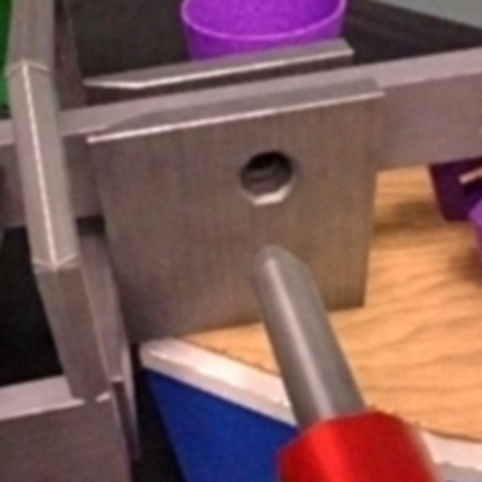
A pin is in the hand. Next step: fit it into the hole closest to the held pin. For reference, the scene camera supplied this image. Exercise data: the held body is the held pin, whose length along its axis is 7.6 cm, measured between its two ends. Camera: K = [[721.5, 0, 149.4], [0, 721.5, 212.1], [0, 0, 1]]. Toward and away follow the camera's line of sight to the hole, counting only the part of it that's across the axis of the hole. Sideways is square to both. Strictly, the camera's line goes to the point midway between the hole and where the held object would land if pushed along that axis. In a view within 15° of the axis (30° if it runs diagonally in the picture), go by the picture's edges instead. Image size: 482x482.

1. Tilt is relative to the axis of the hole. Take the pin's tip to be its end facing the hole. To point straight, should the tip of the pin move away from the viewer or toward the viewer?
away
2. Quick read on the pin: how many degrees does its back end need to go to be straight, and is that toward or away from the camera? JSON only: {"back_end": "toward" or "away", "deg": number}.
{"back_end": "toward", "deg": 3}
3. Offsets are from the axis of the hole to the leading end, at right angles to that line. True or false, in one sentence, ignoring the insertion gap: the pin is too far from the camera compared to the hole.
False, it is not too far from the camera.
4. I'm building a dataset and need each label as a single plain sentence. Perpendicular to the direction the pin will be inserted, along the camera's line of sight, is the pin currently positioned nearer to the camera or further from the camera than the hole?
It is positioned nearer to the camera.
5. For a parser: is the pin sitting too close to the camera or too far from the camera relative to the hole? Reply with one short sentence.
It is too close to the camera.
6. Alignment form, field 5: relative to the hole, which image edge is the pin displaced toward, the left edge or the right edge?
Left edge
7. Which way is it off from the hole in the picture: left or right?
Left
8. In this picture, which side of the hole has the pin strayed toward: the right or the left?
It has strayed toward the left.
